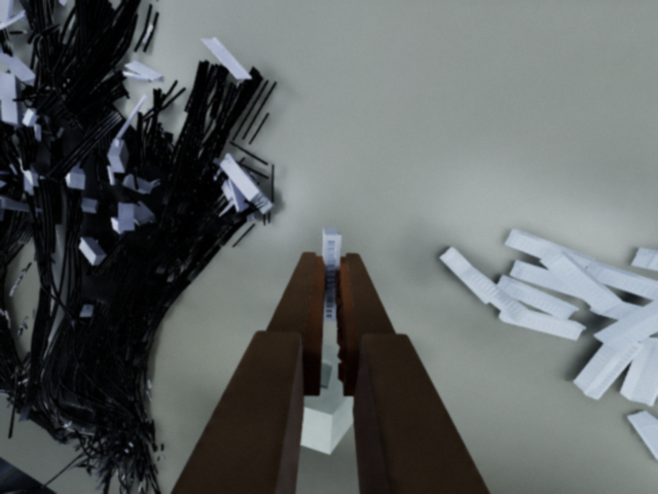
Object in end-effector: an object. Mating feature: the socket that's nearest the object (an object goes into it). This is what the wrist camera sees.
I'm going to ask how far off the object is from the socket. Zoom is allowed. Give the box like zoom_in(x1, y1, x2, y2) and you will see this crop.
zoom_in(190, 220, 430, 460)
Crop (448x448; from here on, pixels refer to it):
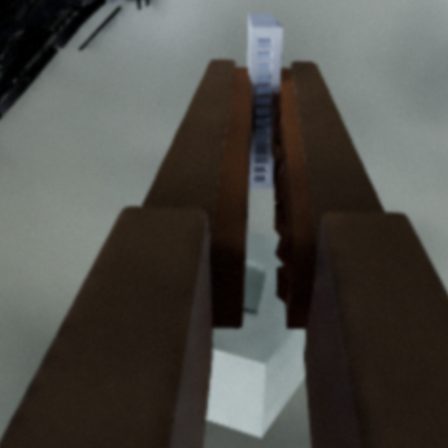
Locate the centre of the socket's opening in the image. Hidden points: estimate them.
[244, 284]
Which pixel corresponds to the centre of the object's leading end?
[259, 174]
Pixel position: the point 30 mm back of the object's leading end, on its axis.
[264, 25]
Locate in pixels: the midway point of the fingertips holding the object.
[262, 96]
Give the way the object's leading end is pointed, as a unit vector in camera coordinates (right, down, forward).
[-0.03, 0.91, 0.41]
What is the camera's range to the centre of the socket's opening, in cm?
10.2 cm
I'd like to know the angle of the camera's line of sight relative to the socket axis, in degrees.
33°
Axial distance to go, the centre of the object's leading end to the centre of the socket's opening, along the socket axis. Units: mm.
33.0 mm
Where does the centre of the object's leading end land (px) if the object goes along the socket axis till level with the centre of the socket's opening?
[255, 286]
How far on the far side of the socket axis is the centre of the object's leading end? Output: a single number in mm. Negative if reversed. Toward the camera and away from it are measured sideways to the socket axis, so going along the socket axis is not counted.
-0.5
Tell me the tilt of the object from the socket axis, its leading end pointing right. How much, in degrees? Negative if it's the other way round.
0
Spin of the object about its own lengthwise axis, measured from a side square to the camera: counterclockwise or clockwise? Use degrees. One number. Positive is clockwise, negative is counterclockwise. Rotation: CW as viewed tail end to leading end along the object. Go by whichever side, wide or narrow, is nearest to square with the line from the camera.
-6
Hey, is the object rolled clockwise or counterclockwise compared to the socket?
Counterclockwise
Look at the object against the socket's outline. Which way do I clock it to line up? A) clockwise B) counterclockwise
A
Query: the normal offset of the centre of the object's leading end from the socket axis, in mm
2.6 mm
